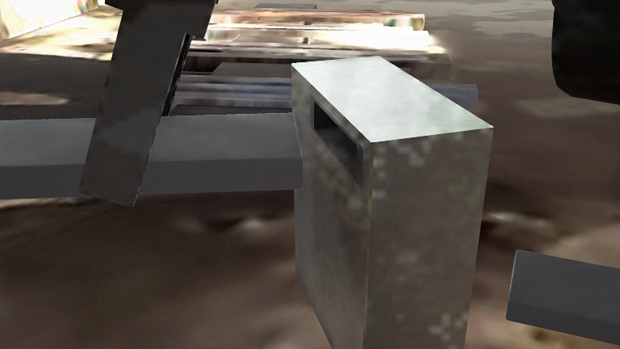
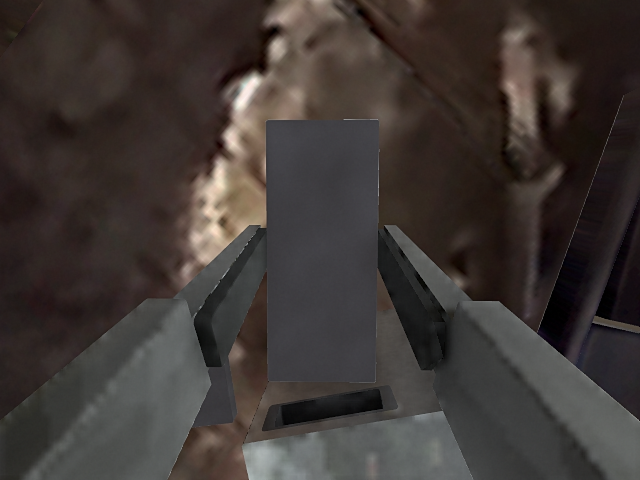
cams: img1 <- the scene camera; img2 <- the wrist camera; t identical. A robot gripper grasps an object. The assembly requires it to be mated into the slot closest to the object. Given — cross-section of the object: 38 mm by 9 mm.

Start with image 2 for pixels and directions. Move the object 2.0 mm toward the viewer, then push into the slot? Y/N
No. Swing the object's rear end 11.7 degrees to the left and 2.5 degrees away from the viewer, pivoting on its leading end. Then make that move, and guide it straight in.
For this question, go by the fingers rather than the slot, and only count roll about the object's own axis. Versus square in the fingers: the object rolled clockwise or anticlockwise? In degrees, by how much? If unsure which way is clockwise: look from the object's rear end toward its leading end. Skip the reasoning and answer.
0.0 degrees
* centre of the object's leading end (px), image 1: (298, 147)
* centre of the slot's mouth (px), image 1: (333, 136)
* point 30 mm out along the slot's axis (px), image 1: (231, 148)
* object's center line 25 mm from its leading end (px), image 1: (210, 150)
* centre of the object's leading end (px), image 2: (321, 375)
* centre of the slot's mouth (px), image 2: (328, 406)
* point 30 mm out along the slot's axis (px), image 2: (311, 326)
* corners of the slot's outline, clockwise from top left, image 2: (279, 405), (379, 388), (385, 408), (273, 427)
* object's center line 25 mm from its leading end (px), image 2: (321, 308)
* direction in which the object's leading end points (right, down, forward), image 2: [0.00, 1.00, 0.05]
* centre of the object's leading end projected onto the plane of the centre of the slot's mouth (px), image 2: (327, 403)
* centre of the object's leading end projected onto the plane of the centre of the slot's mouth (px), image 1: (333, 143)
